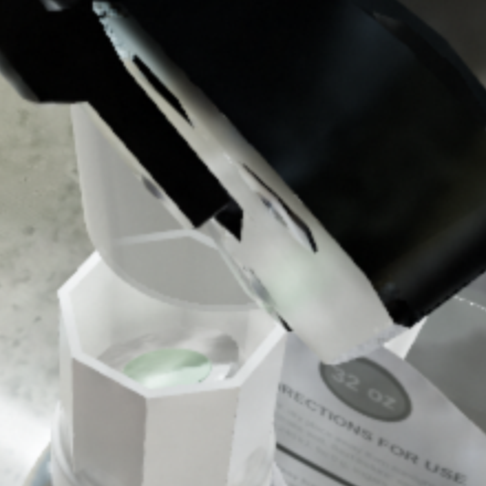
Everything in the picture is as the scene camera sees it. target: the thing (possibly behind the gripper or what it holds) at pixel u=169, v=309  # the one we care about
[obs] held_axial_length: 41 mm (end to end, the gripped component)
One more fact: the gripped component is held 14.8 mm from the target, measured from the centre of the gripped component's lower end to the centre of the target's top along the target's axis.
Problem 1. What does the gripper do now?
Swing the gripped component's upper end 5° right and 8° away from the camera, pivoting on its leading end. Shift the gripped component 5.8 mm left and 7.6 mm toward the camera. Then push it straight on.
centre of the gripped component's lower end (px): (226, 193)
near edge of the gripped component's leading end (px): (218, 312)
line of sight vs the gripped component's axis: 37°
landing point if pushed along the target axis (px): (218, 270)
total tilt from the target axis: 9°
